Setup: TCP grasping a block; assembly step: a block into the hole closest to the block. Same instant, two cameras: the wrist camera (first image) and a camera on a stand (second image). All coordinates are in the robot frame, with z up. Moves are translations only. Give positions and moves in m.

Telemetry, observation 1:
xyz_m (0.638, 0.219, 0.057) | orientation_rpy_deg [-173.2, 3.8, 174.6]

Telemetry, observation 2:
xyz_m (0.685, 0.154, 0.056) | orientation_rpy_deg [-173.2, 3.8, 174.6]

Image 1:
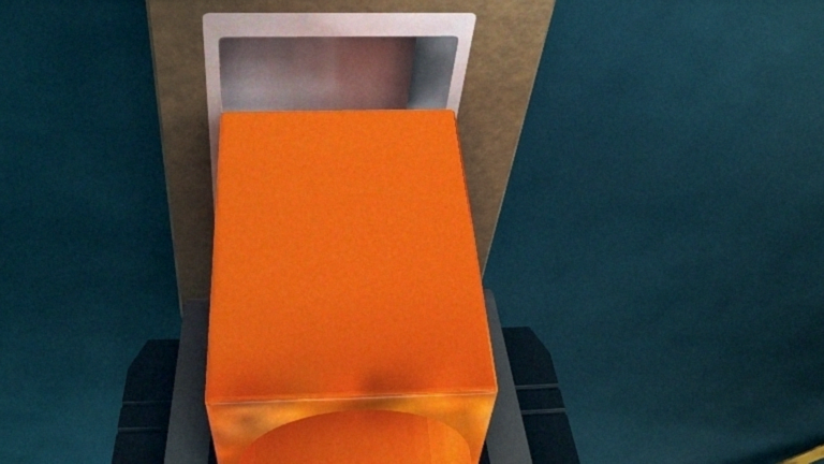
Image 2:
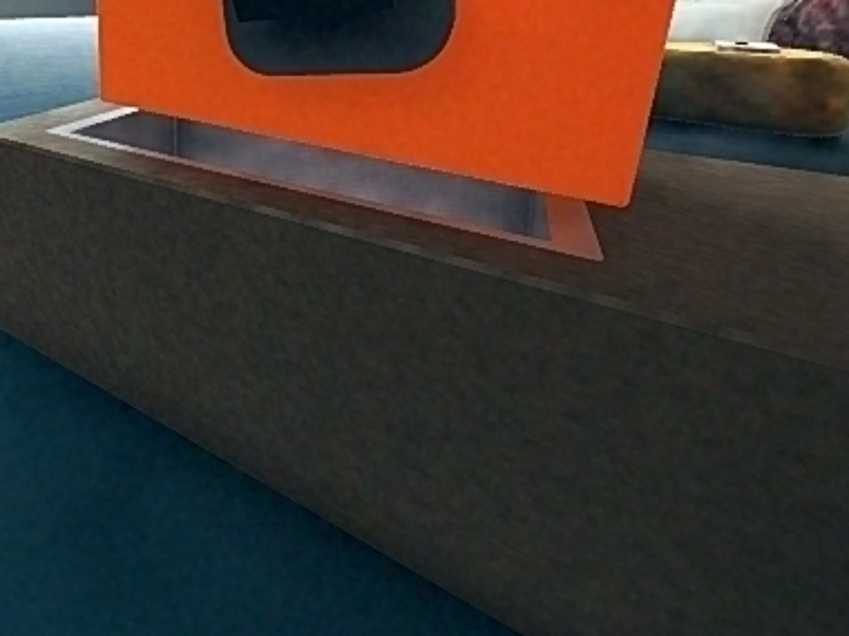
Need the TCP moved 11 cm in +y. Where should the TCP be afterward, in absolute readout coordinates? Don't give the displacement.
(0.685, 0.264, 0.056)
